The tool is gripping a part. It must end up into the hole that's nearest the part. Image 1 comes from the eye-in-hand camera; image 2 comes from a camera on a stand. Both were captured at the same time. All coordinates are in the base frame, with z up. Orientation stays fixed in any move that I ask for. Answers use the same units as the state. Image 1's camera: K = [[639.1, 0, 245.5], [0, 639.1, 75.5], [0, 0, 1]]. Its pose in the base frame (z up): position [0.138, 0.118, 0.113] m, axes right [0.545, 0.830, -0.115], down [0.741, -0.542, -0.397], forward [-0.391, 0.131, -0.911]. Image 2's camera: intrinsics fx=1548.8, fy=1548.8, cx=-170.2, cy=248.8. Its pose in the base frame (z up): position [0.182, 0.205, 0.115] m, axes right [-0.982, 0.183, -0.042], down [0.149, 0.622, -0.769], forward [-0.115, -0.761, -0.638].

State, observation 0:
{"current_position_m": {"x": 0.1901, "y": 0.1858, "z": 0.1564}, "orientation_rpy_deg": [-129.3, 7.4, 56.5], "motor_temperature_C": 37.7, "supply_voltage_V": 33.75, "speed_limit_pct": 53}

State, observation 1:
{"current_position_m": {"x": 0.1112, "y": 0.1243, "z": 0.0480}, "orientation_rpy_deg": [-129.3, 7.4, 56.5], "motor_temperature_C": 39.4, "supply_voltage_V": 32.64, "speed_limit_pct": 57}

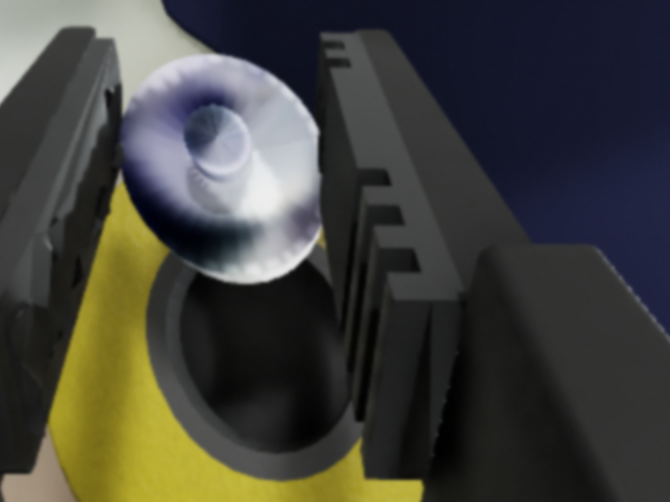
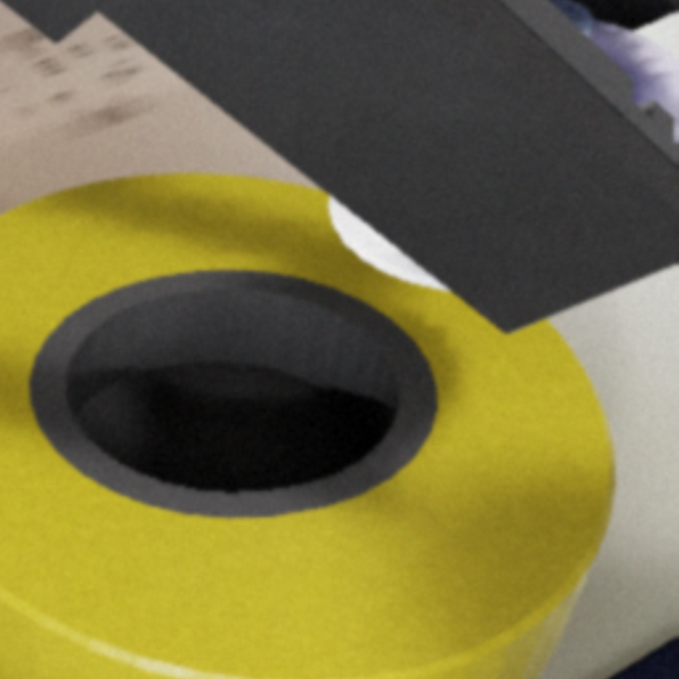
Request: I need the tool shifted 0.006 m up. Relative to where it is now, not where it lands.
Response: {"x": 0.0000, "y": 0.0000, "z": 0.0060}

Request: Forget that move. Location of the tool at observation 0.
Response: {"x": 0.1901, "y": 0.1858, "z": 0.1564}

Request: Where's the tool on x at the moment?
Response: 0.1112 m

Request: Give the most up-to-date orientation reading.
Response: [-129.3, 7.4, 56.5]
